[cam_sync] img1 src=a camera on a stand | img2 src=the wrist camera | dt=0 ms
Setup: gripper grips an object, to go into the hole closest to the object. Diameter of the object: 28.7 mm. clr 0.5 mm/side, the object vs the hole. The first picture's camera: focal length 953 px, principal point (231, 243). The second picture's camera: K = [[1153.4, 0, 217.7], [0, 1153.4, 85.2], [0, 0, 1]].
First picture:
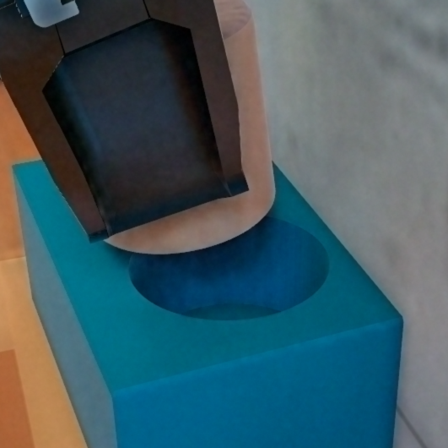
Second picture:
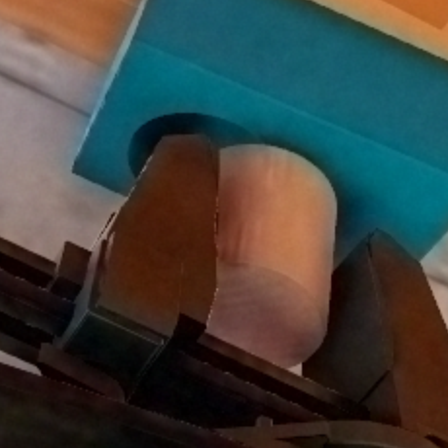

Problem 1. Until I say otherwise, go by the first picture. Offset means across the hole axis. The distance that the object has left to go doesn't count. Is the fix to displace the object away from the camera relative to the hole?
No
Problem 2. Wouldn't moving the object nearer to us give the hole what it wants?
Yes
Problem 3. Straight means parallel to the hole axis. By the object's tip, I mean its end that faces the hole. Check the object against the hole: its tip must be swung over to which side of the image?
Left
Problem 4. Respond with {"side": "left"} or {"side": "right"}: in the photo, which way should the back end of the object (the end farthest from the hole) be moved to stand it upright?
{"side": "right"}
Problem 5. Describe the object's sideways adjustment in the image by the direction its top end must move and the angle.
Right, 6°
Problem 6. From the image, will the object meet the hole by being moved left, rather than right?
No
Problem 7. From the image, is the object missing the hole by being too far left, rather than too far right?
Yes
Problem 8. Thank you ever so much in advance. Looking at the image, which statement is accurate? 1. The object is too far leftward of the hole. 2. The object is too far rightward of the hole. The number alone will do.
1
